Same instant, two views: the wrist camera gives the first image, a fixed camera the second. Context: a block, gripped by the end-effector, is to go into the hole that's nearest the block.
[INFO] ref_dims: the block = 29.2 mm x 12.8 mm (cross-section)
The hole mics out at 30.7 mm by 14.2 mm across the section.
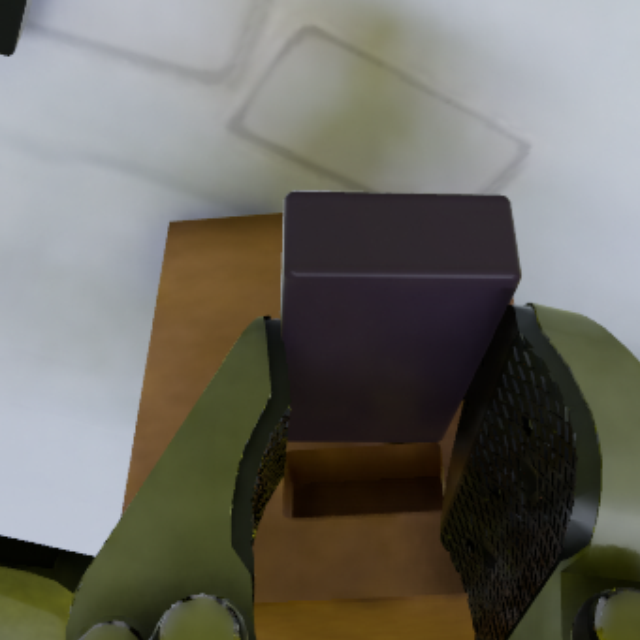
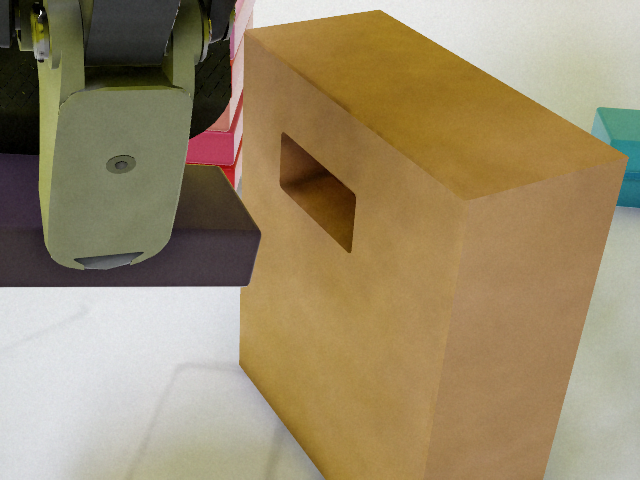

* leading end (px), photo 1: [359, 409]
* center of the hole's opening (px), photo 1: [363, 479]
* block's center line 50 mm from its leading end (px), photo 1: [392, 270]
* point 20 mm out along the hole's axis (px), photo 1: [354, 422]
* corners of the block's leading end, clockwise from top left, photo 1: [278, 375], [436, 377], [442, 444], [277, 443]
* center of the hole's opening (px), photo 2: [315, 190]
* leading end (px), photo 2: [235, 223]
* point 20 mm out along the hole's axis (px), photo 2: [228, 211]
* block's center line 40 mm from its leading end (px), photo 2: [33, 218]
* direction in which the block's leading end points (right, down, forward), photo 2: [0.90, 0.02, 0.43]
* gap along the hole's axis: 18 mm
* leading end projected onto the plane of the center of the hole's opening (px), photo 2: [312, 204]
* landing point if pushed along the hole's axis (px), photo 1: [366, 461]
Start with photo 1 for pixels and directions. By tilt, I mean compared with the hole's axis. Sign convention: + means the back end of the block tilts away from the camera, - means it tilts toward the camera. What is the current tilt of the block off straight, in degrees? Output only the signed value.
-13
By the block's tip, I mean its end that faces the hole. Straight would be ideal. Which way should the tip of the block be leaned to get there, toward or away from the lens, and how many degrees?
Toward the lens, 13°
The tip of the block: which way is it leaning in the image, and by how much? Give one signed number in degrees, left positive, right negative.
8°
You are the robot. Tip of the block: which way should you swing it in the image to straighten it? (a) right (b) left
a
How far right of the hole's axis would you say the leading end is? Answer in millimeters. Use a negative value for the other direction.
1
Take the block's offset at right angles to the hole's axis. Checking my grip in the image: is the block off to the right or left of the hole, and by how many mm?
Right, 1 mm
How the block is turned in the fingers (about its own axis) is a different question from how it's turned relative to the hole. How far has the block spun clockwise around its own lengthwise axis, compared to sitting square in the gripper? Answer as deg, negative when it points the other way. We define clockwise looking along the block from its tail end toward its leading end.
-2
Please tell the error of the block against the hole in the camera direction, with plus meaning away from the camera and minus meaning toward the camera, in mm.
+4 mm
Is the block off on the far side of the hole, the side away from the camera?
Yes
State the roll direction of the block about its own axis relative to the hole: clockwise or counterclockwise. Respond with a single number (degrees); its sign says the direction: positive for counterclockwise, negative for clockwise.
0
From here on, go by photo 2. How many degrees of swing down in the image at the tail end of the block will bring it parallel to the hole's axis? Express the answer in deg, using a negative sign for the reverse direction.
15
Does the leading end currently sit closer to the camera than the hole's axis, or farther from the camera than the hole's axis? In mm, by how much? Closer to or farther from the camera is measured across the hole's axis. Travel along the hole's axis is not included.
farther, 3 mm
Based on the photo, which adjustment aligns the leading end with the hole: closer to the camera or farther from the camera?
closer
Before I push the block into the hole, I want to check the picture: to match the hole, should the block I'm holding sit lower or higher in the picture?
higher
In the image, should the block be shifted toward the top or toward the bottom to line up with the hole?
Toward the top
